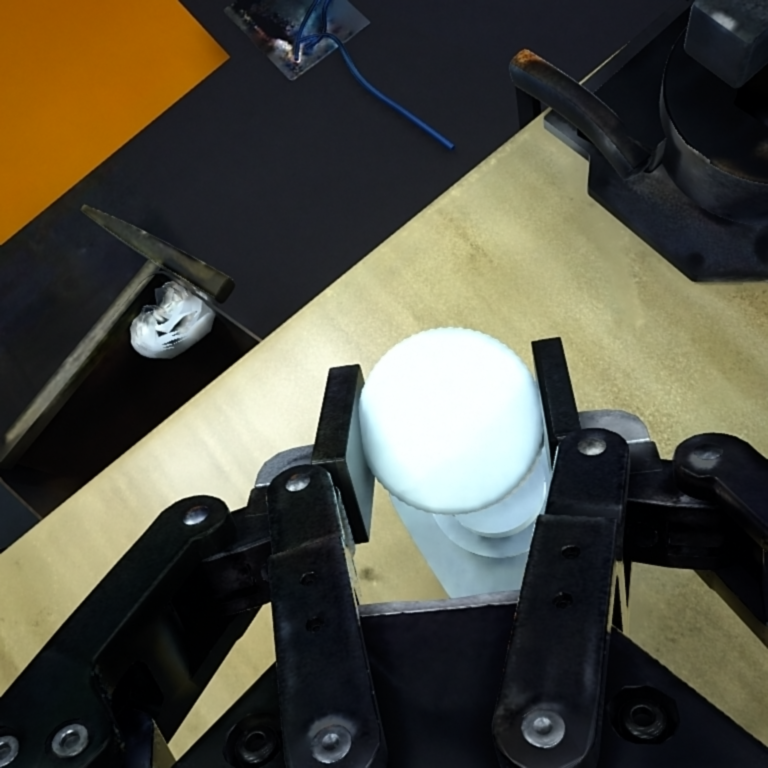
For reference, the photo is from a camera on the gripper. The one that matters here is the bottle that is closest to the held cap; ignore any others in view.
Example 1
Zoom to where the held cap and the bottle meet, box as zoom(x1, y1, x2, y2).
zoom(290, 280, 640, 630)
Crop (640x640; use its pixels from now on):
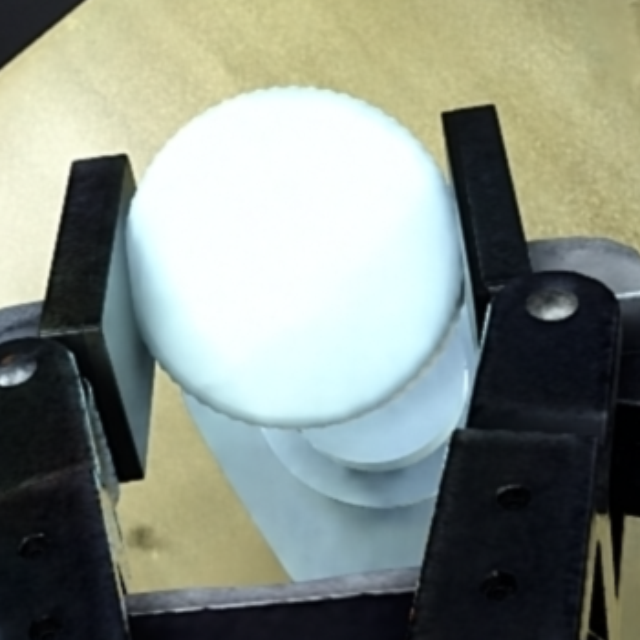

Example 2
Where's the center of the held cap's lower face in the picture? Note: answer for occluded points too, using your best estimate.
(307, 265)

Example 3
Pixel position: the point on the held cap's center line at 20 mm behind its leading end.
(288, 255)

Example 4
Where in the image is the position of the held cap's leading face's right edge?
(468, 257)

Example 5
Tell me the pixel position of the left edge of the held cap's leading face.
(152, 273)

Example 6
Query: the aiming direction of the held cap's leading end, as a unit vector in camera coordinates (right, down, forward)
[0.20, 0.10, 0.97]

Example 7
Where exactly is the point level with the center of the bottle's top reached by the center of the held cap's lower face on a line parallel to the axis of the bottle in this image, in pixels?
(336, 318)

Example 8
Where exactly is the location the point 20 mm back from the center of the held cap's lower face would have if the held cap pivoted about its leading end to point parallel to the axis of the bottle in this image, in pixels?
(285, 224)

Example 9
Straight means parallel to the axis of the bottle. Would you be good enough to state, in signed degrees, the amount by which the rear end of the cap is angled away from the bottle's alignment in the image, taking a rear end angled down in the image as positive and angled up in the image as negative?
+11°

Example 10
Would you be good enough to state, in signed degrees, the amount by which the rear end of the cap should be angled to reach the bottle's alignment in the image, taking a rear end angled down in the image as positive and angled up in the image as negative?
-11°

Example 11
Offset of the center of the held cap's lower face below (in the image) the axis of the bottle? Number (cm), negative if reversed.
-0.7

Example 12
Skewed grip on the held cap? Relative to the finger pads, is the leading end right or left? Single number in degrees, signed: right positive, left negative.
2
